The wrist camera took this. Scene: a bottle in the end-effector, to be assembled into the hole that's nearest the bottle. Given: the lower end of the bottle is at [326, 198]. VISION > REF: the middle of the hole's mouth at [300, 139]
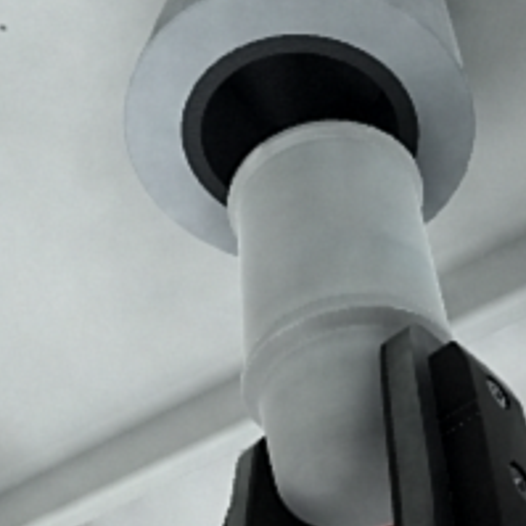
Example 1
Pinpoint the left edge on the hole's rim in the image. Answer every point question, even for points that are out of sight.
[200, 134]
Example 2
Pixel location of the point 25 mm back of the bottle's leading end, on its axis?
[337, 278]
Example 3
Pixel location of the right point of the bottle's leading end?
[420, 194]
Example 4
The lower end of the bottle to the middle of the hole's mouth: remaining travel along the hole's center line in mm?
7.9 mm
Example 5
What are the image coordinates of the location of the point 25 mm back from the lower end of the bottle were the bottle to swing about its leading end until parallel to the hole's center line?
[324, 277]
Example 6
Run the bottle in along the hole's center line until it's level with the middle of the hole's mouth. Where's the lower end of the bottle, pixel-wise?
[326, 177]
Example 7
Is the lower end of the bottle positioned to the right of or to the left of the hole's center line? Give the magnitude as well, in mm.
Right, 6.8 mm
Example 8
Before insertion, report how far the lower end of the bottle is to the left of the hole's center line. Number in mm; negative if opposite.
-6.8
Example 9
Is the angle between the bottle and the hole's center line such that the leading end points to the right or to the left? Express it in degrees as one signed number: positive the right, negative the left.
-6
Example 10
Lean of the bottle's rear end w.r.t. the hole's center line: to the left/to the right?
Right
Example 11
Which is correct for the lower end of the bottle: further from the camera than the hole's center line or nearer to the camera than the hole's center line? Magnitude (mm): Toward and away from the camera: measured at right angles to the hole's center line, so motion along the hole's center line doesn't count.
Further, 11.2 mm
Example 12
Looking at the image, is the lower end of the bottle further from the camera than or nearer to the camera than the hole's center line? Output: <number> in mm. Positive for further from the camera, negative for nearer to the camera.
11.2
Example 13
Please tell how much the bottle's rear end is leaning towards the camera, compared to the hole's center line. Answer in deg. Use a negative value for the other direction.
-1
